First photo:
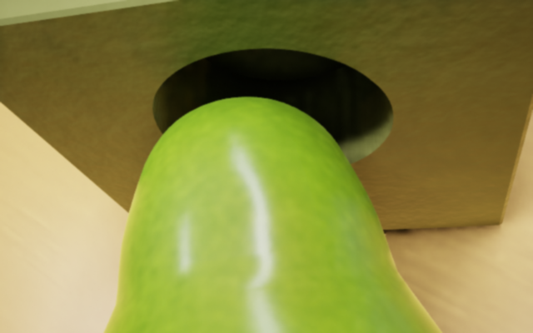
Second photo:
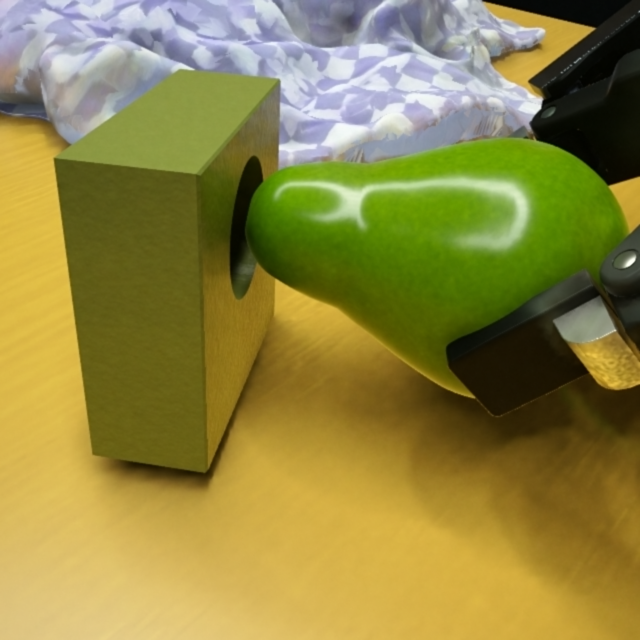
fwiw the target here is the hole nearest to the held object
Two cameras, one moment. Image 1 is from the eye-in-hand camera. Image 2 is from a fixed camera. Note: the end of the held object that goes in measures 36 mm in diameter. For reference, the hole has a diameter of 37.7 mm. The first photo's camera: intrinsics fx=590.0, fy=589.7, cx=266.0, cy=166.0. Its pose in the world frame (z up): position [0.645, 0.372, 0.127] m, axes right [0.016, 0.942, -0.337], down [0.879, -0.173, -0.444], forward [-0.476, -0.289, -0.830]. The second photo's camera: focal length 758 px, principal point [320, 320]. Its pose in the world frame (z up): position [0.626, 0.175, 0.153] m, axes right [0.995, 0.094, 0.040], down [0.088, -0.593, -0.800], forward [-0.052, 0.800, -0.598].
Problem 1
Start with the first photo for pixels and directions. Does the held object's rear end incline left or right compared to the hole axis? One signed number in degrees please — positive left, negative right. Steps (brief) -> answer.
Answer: Leading end at [233, 110]
20 mm back along its center line: [250, 240]
If it were straight, that would be at [222, 235]
The difference has a component of 28.3 px right
At about 7.28 px/mm, that's 28.3 / 7.28 = 3.9 mm
Its rear end leans asin(3.9 / 20) = 11° that way, so its leading end points left
Final answer: -11

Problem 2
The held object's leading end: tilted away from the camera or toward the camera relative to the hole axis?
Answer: Toward

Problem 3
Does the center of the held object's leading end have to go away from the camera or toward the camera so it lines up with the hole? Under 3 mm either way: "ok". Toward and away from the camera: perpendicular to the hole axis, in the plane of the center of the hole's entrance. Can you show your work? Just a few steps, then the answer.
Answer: The first photo: leading end at [233, 110], hole at [271, 124]
The second photo: leading end at [248, 212], hole at [248, 228]
Let g be the gap along the axis, d the offset away from the first photo's camera, and s the offset to the right in the first photo
s ≈ -6.0 mm
In the first photo it looks -1.7 mm out along the axis: 0.86 g + 0.52 d + 0.02 s = -1.7
In the second photo it looks -4.0 mm across the axis (down is positive): 0.99 d - 0.14 s = -4.0
Solving: g = 1.1 mm, d = -4.9 mm
Final answer: Away

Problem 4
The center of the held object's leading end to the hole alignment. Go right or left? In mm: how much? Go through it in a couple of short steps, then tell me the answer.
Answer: Leading end at [233, 110], hole at [271, 124]
Gap along the axis ≈ 1.0 mm
Pushed straight in, it lands at [234, 104]
Its miss has a component of 38.6 px left
Scale that way ≈ 6.45 px/mm
Offset = 38.6 / 6.45 = 6.0 mm
Final answer: 6.0 mm right

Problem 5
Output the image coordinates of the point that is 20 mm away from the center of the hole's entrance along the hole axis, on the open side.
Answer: [265, 243]

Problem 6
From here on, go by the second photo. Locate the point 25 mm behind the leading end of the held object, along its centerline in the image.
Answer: [343, 235]

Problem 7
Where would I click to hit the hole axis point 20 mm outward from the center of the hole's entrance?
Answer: [323, 237]

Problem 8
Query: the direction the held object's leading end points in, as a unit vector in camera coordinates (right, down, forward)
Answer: [-0.97, -0.21, -0.12]

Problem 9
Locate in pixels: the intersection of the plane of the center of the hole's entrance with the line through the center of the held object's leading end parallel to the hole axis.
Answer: [244, 212]

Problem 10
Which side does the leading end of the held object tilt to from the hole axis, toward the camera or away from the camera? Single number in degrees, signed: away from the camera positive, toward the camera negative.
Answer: -12
